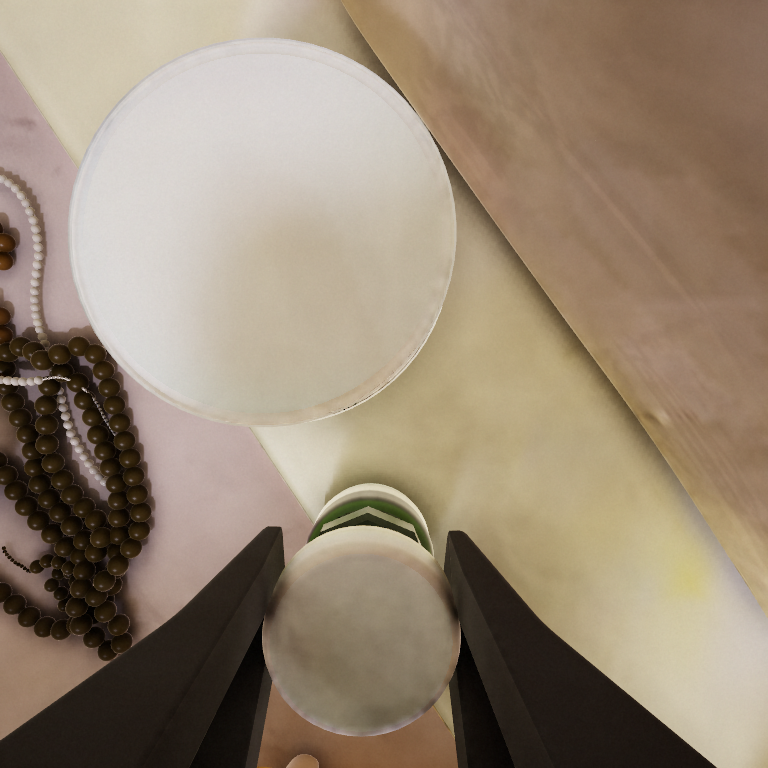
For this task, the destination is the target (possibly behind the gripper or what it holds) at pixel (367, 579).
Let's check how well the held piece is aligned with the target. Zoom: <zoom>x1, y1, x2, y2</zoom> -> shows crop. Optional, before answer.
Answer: <zoom>120, 438, 450, 768</zoom>
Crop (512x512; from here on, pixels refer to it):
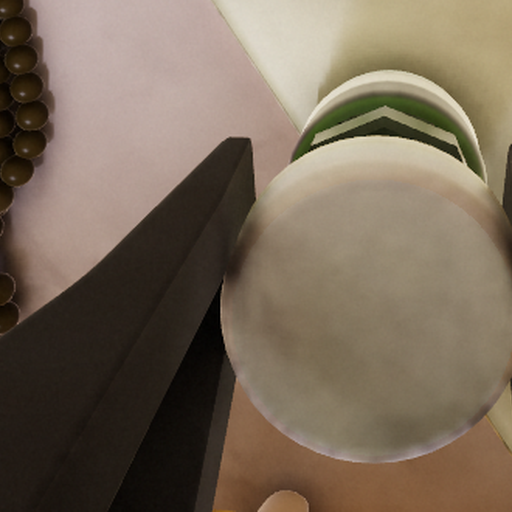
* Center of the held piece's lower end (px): (377, 276)
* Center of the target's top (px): (383, 219)
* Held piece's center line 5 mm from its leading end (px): (375, 298)
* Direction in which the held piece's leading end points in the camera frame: [-0.01, -0.07, 1.00]
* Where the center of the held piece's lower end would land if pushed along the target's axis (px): (382, 221)

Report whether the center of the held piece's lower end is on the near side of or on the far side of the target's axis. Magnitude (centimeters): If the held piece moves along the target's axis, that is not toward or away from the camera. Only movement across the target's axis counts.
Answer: 0.0 cm

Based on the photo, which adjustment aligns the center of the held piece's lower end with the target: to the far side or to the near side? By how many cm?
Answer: 0.0 cm

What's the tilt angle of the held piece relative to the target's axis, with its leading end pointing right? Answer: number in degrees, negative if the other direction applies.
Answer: -1

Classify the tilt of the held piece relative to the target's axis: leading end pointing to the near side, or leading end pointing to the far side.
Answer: Near side

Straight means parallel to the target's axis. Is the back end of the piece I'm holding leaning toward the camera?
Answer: No.
